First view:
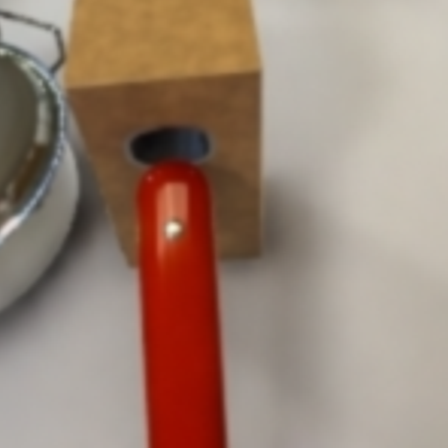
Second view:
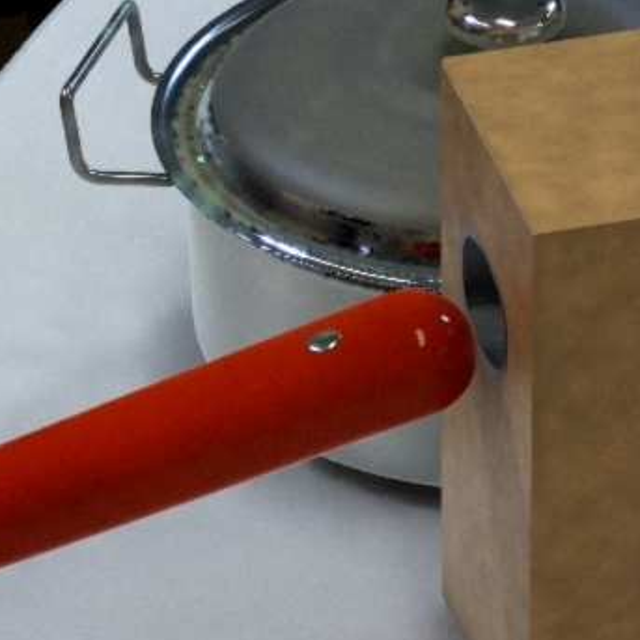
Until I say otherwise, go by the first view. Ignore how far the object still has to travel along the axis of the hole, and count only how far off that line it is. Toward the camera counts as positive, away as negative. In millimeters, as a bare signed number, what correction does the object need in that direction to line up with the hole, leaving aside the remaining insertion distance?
4
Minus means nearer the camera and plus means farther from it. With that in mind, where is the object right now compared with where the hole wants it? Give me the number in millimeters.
+4 mm
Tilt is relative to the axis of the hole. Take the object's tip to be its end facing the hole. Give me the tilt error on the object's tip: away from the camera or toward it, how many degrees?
Toward the camera, 14°
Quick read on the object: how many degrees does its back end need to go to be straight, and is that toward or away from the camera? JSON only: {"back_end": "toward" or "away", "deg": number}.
{"back_end": "toward", "deg": 14}
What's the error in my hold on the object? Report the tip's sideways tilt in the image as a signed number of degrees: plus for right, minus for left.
-2°
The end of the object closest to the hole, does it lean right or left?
It leans left.
